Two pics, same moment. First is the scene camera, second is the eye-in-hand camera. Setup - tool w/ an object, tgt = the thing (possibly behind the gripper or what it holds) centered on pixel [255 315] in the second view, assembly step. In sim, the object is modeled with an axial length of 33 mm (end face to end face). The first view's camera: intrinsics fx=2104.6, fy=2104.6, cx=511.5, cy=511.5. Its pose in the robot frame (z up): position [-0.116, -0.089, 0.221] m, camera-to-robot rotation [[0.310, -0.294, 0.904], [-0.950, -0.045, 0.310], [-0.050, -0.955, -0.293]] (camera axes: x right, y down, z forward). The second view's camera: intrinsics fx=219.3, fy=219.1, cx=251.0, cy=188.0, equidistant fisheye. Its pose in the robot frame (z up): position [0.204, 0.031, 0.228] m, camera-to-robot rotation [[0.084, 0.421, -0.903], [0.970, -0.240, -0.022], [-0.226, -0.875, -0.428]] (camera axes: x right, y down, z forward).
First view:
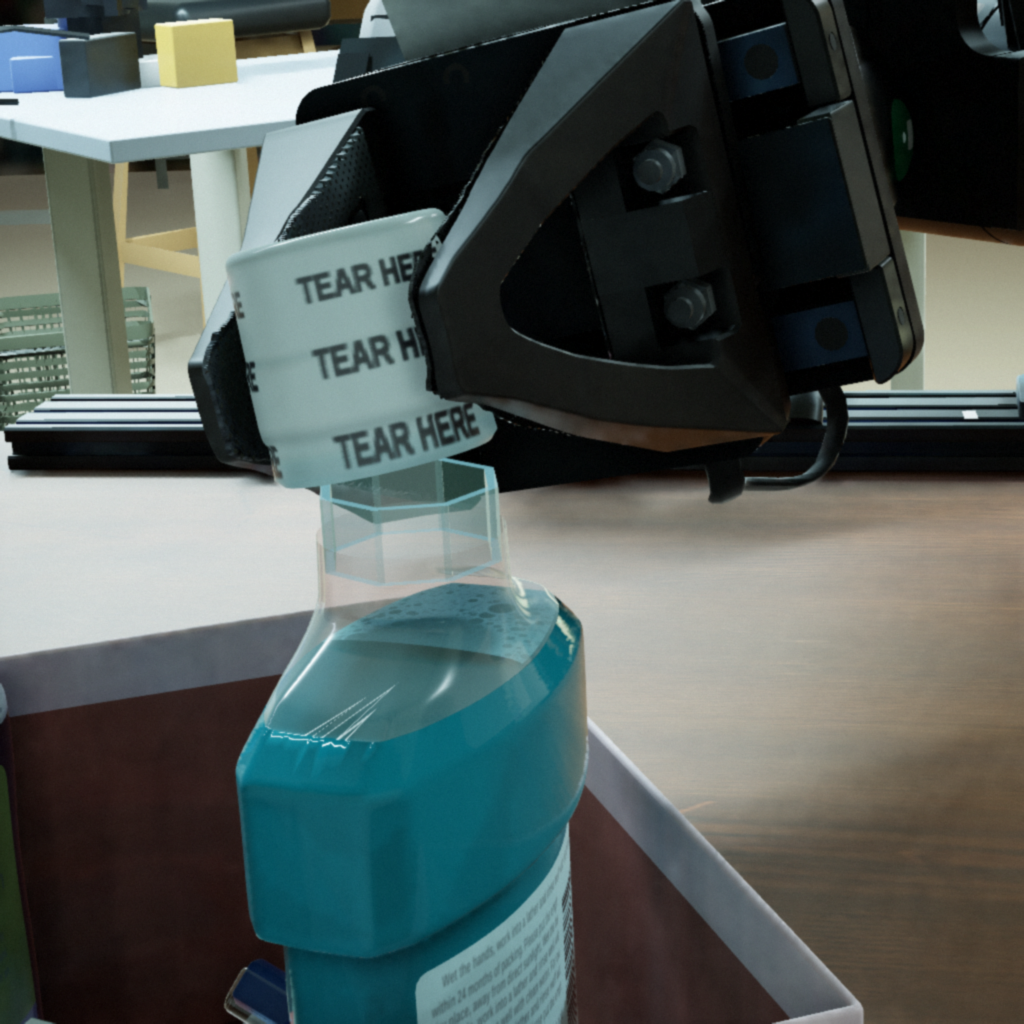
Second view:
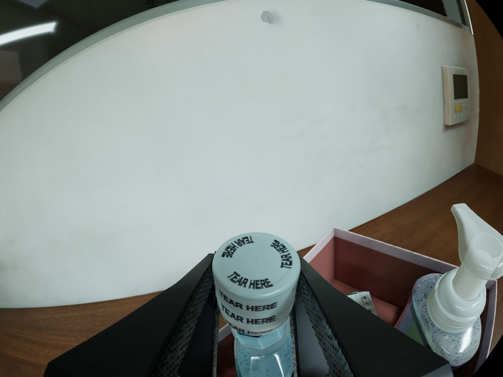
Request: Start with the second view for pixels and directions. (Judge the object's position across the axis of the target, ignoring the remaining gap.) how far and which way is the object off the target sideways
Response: 2 mm right
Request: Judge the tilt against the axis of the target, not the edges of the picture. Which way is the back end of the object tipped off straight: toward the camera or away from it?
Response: The back end is tipped toward the camera.
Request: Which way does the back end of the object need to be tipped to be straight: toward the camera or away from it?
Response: The back end needs to be tipped away from the camera.
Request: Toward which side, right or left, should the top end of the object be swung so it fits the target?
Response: left
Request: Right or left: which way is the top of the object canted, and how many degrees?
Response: Right, 11 degrees
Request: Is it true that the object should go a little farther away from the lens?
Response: No
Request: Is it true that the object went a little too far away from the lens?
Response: Yes
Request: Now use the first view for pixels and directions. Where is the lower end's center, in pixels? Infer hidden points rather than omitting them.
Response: [388, 461]
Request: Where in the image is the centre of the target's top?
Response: [408, 482]
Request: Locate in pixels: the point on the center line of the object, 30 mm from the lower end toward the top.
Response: [337, 249]
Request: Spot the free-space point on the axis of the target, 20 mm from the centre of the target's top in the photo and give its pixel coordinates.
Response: [398, 343]
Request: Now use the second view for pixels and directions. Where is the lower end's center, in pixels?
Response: [255, 305]
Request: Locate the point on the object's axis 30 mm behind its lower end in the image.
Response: [256, 264]
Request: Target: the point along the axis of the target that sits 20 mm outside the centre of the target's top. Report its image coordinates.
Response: [244, 291]
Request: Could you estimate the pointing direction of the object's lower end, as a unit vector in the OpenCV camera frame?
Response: [0.01, 0.86, 0.51]
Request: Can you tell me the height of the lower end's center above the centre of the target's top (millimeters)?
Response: 4 mm
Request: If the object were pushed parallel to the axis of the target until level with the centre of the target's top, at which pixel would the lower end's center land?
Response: [257, 309]
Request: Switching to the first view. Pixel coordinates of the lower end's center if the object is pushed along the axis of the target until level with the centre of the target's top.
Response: [389, 489]
